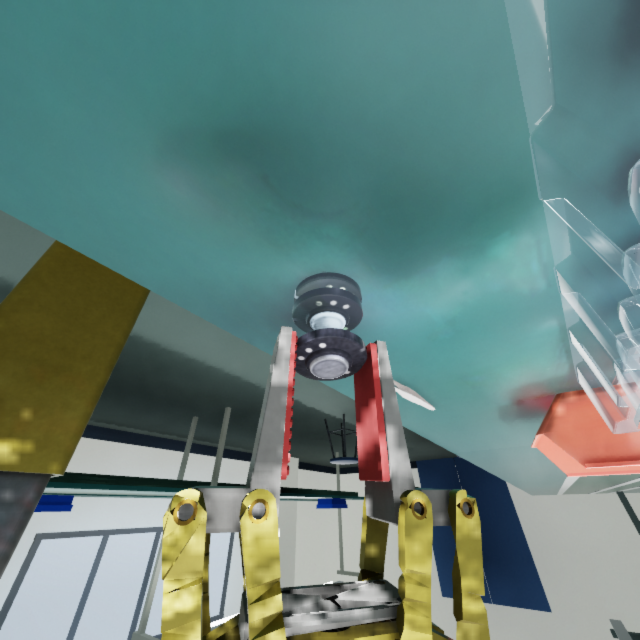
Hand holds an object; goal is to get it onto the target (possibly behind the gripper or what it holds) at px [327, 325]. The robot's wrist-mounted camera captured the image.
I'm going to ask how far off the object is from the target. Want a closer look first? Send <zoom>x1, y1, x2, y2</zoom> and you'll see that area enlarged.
<zoom>270, 310, 380, 420</zoom>
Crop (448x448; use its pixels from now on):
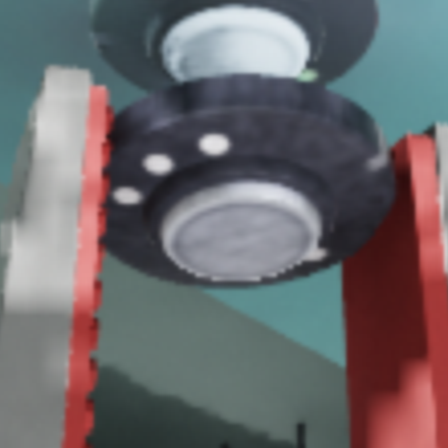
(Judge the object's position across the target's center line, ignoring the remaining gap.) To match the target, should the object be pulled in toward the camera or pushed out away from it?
Pulled in
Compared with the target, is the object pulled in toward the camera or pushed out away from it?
Pushed out
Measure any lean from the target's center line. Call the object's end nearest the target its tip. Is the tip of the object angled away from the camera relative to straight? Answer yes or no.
yes
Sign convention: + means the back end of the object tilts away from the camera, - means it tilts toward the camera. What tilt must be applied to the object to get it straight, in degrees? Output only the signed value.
+8
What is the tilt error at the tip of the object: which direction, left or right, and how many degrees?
Left, 2°
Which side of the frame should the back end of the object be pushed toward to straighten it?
Left
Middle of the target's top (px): [235, 63]
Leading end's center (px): [236, 172]
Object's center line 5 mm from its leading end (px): [239, 207]
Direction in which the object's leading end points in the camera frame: [-0.03, -0.73, 0.68]
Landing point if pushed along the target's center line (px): [234, 76]
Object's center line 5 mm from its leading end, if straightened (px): [238, 210]
